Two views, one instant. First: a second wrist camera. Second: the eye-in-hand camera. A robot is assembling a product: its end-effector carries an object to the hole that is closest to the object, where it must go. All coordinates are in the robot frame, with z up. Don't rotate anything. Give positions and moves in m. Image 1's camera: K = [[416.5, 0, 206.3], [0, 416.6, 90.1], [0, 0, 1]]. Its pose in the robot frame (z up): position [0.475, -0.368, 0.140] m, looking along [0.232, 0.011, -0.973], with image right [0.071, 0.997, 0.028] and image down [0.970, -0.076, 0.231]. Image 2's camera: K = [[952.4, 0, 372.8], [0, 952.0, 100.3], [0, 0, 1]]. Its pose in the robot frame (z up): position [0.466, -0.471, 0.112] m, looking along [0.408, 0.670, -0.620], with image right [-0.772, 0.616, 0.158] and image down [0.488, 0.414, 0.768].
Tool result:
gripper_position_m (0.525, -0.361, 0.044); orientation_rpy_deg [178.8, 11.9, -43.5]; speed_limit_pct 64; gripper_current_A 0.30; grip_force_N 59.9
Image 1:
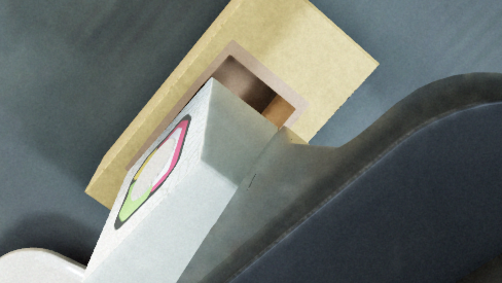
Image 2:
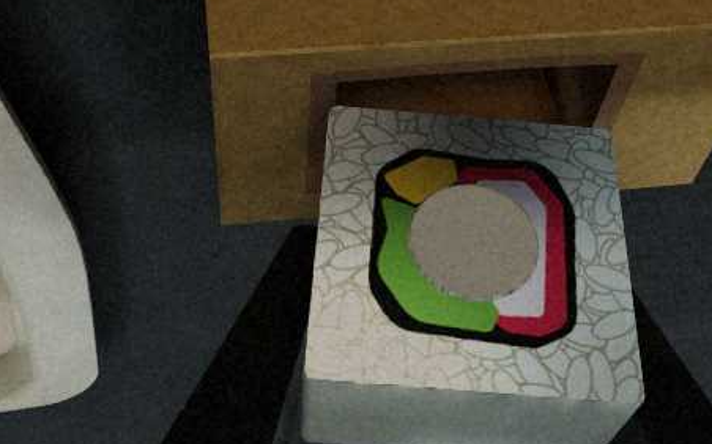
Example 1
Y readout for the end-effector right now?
-0.361 m
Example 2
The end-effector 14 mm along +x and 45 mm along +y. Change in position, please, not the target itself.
(0.014, 0.045, 0.000)
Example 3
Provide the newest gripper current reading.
0.30 A
